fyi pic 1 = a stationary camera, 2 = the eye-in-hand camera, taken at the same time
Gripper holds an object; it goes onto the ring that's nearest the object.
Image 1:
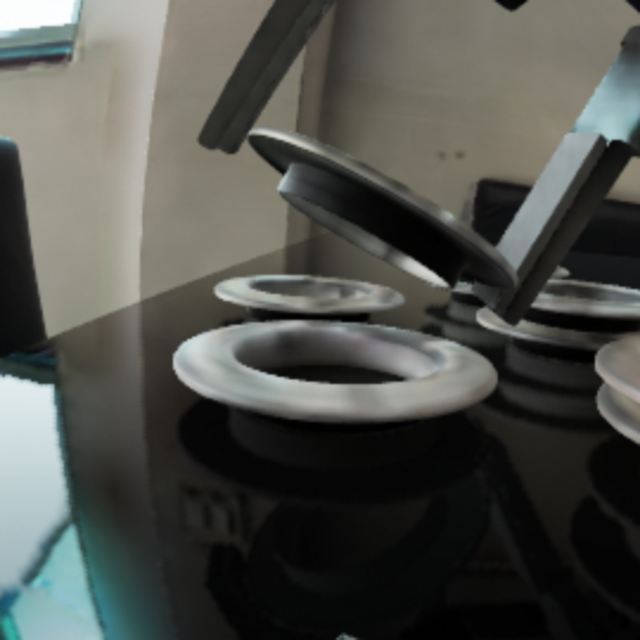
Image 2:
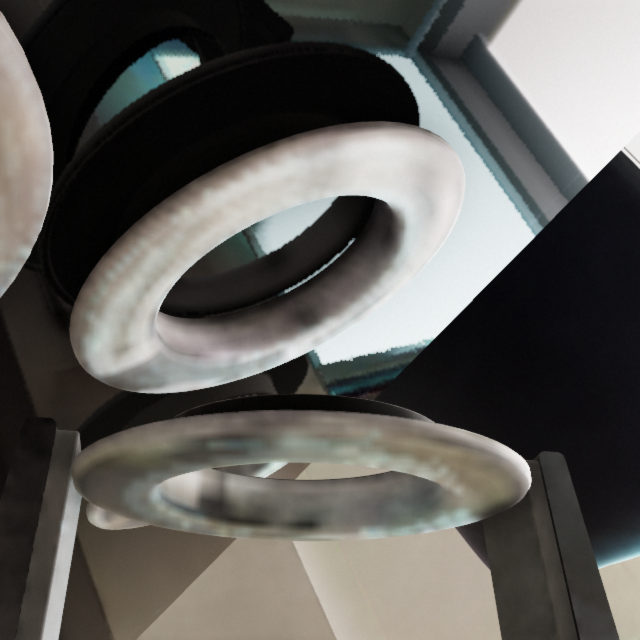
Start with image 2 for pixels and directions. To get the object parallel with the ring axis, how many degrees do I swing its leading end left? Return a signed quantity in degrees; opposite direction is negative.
25.6
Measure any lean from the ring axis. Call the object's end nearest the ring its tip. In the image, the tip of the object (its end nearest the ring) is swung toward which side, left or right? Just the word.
right
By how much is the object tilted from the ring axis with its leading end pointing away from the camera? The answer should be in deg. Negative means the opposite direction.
6.2
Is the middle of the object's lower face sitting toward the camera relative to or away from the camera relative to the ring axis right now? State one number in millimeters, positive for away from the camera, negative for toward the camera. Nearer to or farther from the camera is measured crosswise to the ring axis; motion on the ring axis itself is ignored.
6
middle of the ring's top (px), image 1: [336, 349]
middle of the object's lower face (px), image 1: [363, 241]
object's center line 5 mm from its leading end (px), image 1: [375, 221]
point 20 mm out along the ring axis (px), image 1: [342, 251]
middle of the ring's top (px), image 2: [286, 291]
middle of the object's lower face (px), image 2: [302, 444]
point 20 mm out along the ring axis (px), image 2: [343, 400]
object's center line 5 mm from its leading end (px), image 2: [302, 476]
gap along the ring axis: 22 mm
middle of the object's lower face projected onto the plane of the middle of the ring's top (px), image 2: [246, 328]
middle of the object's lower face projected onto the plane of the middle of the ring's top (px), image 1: [357, 340]
